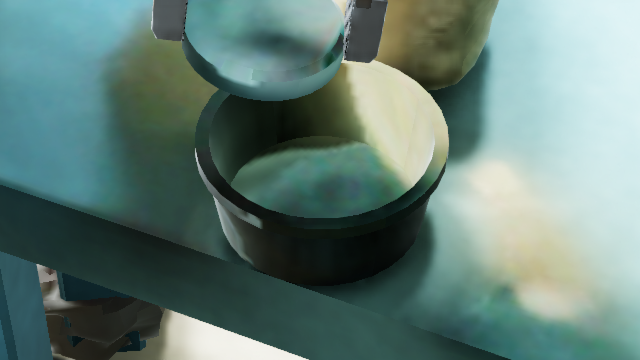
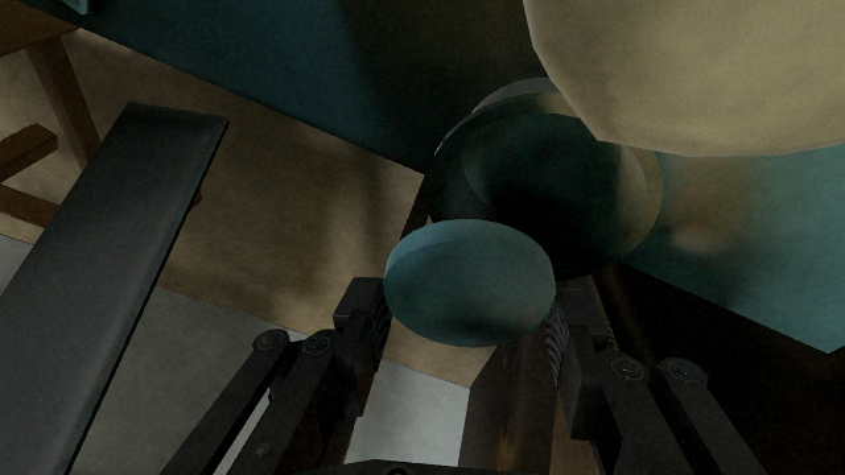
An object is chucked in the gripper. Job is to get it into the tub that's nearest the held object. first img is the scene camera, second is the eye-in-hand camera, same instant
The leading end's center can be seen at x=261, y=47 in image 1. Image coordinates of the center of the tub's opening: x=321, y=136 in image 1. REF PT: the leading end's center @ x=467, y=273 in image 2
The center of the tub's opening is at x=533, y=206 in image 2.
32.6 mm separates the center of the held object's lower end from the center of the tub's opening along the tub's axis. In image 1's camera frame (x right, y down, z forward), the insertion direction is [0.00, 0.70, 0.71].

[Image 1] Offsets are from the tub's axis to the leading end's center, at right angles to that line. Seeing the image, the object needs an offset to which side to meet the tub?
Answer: The right
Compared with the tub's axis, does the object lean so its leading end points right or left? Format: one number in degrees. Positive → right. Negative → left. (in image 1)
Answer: -7
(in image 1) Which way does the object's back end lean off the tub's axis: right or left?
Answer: Right
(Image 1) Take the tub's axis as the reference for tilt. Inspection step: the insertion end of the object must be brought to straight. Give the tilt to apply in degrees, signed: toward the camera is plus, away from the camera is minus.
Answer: 3°
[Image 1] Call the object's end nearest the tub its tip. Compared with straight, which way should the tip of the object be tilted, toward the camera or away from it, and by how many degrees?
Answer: Toward the camera, 3°
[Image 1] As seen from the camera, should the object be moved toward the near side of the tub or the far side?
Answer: near
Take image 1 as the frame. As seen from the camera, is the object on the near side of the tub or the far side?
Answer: far
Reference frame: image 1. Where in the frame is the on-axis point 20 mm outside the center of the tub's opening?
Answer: x=321, y=84
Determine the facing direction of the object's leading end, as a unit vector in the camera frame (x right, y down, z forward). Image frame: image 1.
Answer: [-0.13, 0.66, 0.74]
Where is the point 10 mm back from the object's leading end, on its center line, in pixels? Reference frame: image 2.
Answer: x=466, y=303
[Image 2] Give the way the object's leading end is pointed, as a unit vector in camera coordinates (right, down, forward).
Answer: [0.11, -0.71, 0.70]
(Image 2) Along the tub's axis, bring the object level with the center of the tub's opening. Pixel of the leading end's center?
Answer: x=483, y=201
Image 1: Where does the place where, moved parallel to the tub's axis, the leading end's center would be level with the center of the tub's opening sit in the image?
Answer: x=264, y=134
